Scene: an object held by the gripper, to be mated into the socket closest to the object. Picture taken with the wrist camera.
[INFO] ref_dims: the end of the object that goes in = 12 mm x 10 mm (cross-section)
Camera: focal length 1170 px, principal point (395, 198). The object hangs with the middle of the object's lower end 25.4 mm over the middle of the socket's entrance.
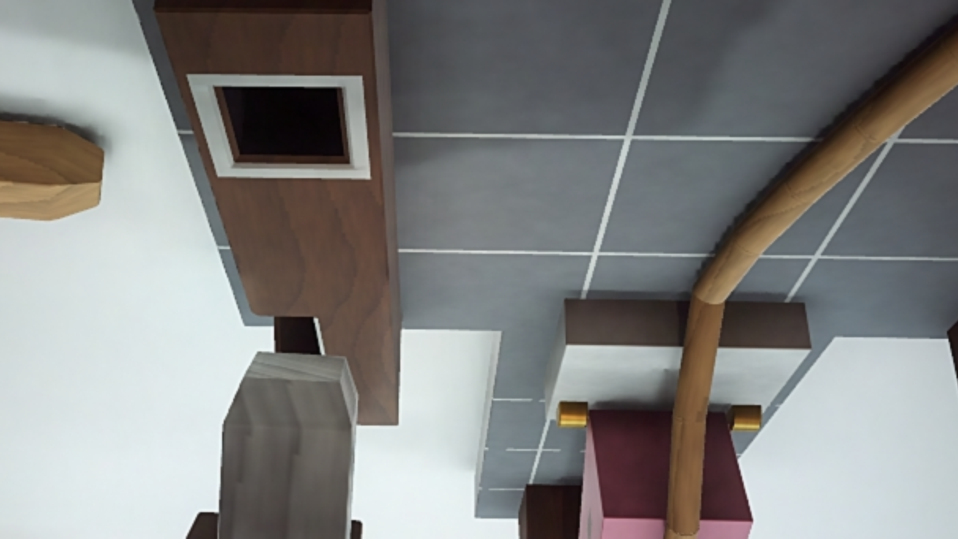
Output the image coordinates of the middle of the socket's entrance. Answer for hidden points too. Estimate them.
(284, 129)

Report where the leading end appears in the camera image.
(296, 366)

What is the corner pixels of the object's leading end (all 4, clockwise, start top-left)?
(251, 349), (351, 355), (346, 384), (235, 378)

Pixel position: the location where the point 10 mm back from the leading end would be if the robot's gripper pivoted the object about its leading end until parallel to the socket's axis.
(287, 488)

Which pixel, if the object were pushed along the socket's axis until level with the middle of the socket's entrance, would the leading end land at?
(316, 104)

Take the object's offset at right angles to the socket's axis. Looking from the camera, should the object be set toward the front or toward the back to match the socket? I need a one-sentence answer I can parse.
It should be set toward the back.

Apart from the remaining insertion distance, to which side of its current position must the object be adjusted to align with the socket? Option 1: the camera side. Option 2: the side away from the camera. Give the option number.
2

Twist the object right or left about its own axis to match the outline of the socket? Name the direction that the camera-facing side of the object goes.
Left

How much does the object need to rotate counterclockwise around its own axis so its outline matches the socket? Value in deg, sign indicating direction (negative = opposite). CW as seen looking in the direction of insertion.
3

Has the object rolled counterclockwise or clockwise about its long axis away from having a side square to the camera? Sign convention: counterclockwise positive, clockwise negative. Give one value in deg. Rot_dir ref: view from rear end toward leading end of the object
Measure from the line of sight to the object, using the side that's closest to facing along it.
4

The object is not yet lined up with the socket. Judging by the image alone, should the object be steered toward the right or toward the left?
Toward the left

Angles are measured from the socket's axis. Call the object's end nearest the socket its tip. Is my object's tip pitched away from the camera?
No.

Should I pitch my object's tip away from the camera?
Yes.
